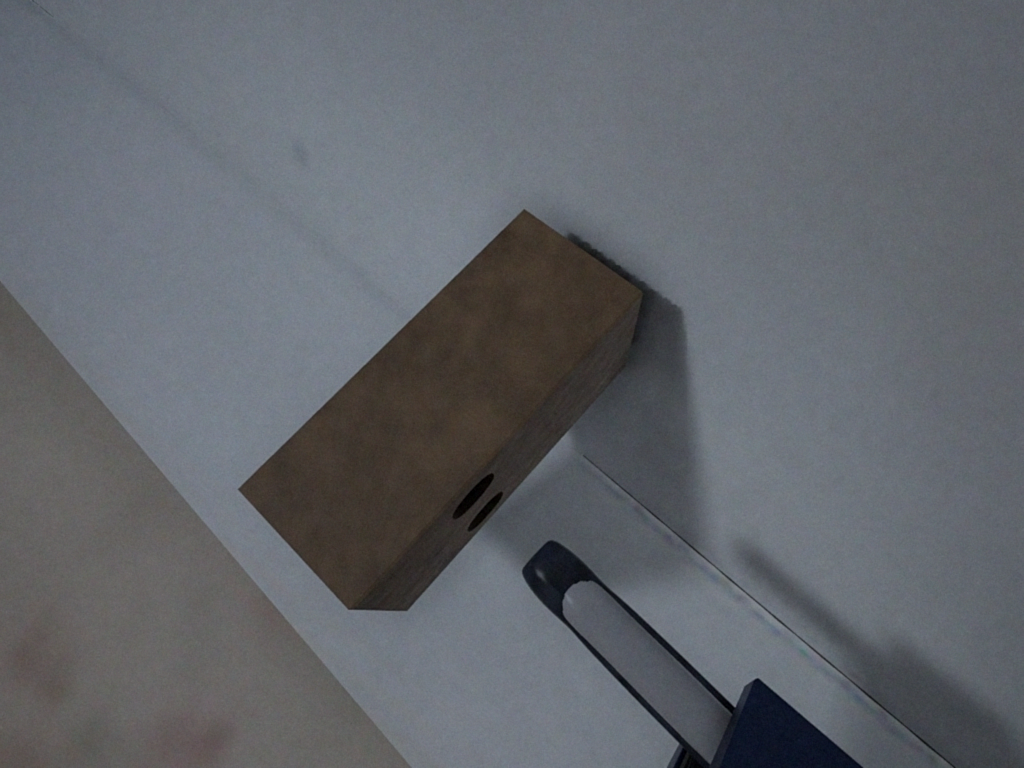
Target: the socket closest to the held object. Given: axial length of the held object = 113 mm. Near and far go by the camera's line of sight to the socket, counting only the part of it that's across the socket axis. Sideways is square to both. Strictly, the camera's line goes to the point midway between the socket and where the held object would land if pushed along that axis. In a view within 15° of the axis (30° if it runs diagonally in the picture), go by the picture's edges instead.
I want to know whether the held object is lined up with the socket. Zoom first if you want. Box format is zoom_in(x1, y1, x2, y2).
zoom_in(380, 390, 730, 740)
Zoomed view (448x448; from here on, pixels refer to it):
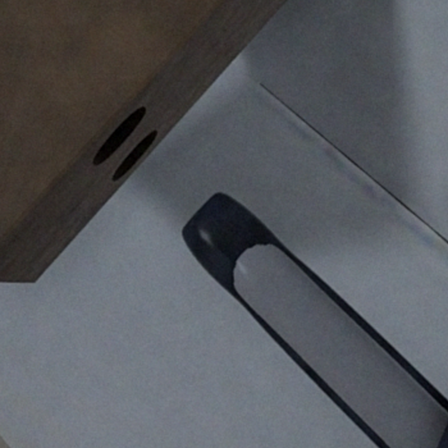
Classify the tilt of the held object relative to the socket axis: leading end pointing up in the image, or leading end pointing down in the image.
Up
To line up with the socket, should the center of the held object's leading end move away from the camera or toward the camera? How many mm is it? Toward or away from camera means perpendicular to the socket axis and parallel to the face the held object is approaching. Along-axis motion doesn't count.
0 mm
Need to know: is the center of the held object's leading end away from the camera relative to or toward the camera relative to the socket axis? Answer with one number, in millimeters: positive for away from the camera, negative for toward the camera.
0
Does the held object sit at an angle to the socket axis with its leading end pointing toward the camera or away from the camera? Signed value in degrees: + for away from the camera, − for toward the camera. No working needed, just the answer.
2
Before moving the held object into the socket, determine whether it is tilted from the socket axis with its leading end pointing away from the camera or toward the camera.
Away
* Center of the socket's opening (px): (119, 136)
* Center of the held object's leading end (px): (199, 211)
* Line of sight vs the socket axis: 77°
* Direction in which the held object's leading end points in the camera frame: [-0.71, -0.62, 0.33]
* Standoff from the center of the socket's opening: 16 mm
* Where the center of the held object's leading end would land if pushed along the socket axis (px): (119, 137)
